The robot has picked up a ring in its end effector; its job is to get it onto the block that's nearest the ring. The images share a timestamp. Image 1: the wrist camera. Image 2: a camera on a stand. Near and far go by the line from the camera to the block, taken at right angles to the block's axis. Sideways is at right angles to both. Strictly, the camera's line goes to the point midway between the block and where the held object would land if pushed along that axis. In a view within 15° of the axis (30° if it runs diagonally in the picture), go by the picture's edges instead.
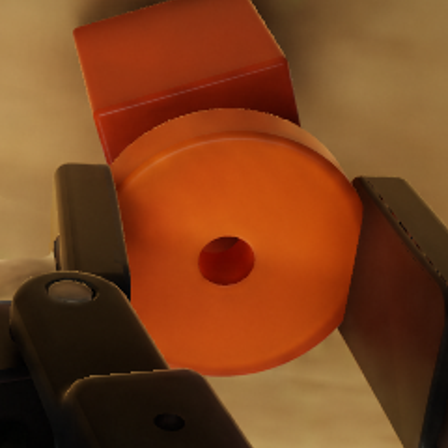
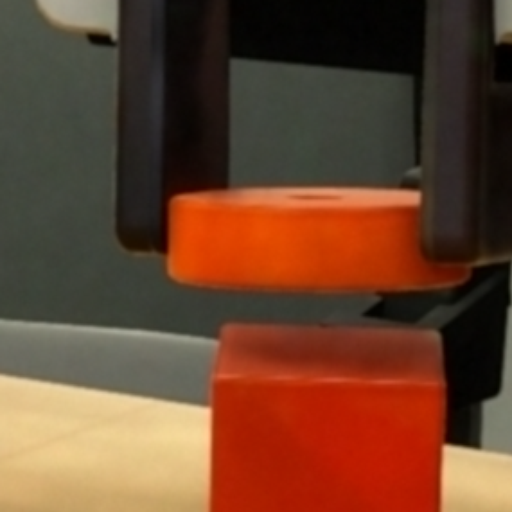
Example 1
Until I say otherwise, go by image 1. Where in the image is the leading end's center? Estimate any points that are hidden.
[218, 229]
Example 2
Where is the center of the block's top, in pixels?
[213, 183]
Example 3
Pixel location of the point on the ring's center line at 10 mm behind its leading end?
[229, 262]
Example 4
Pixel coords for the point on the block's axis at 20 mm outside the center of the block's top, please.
[243, 257]
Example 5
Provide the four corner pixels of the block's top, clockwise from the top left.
[91, 115], [289, 57], [327, 247], [144, 296]
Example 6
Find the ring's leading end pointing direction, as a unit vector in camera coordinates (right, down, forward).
[0.07, -0.41, 0.91]
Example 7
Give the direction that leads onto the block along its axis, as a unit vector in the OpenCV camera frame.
[0.01, -0.50, 0.87]
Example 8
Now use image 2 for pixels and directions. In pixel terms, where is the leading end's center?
[319, 278]
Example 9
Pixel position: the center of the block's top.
[330, 350]
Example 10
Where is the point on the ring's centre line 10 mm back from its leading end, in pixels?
[320, 197]
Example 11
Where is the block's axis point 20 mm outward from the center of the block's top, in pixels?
[335, 191]
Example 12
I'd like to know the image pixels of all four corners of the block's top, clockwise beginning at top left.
[220, 319], [441, 327], [447, 383], [210, 375]
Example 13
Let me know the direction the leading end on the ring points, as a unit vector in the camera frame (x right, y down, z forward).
[-0.01, 1.00, 0.08]
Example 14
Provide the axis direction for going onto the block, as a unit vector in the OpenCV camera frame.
[-0.03, 0.98, 0.19]
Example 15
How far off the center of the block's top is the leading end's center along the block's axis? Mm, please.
9 mm
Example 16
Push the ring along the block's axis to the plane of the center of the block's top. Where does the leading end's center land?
[317, 353]
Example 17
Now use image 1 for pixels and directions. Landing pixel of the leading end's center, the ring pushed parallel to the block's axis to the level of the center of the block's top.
[205, 196]
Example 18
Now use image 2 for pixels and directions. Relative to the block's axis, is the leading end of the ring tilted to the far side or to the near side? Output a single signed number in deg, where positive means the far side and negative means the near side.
-6
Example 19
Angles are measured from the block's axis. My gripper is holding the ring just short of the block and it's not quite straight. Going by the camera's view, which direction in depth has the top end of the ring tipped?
Away from the camera
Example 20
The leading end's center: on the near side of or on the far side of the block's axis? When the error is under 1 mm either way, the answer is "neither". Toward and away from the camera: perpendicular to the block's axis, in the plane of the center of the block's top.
near side
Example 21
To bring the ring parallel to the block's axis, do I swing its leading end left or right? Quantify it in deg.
left, 1°
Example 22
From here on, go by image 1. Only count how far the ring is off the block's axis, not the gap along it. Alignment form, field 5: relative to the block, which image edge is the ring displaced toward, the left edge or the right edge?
Left edge
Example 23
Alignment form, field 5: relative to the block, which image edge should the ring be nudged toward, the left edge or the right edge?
Right edge
